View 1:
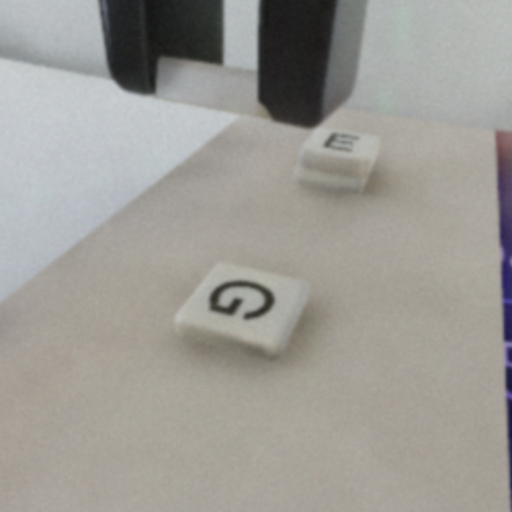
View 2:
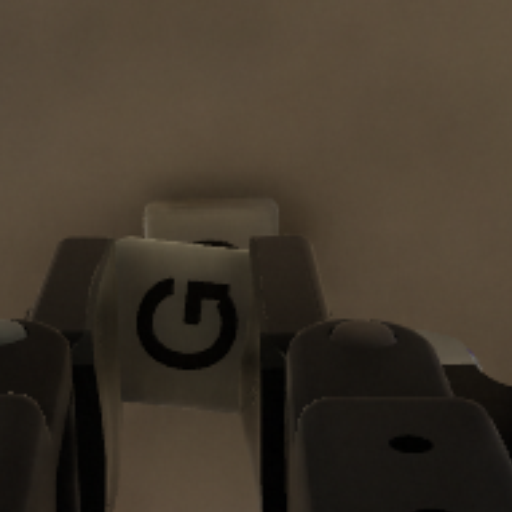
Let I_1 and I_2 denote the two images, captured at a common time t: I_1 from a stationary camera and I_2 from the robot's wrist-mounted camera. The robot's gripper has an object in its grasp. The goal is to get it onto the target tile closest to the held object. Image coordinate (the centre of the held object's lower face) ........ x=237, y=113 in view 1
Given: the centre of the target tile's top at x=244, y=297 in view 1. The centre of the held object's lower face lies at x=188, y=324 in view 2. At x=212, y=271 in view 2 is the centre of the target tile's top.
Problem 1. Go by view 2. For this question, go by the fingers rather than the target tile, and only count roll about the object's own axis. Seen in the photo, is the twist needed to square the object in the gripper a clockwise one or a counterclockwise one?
It's a counterclockwise twist.
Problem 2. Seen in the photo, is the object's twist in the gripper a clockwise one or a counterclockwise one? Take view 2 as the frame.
It's a clockwise twist.
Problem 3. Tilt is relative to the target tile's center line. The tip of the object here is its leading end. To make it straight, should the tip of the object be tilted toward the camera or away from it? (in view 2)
The tip should be tilted 19° toward the camera.
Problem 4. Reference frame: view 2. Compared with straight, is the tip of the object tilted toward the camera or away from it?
The tip is tilted 19° away from the camera.
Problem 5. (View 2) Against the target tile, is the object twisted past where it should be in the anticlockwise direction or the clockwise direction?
clockwise
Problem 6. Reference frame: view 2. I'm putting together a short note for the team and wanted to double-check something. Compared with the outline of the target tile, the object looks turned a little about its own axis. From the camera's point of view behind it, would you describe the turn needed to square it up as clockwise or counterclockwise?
Counterclockwise
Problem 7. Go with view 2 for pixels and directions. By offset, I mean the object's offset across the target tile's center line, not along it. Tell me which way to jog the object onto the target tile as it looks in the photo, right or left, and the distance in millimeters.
Right, 2.8 millimeters
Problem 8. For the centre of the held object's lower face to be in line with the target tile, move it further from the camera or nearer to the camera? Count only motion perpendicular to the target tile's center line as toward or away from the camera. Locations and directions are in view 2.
further
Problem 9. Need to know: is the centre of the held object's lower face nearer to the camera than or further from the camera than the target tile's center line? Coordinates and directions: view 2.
nearer
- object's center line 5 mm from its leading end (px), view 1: x=241, y=74
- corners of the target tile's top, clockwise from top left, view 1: x=218, y=258, x=311, y=279, x=277, y=346, x=169, y=317
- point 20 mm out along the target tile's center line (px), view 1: x=241, y=193
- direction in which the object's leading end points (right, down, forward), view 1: [-0.17, 0.90, 0.41]
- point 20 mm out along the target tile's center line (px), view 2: x=210, y=327
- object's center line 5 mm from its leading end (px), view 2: x=187, y=328
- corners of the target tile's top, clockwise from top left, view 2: x=141, y=208, x=279, y=205, x=280, y=331, x=149, y=335
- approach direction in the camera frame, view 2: [0.02, -0.45, 0.89]
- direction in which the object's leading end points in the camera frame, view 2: [0.00, -0.14, 0.99]
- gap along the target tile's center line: 29.8 mm
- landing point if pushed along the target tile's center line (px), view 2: x=194, y=240
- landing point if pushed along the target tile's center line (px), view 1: x=242, y=280
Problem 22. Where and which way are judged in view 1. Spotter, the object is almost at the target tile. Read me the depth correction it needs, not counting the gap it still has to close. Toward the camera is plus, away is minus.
+5.4 mm
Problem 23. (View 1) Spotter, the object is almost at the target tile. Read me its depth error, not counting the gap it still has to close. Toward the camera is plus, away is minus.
-5.4 mm
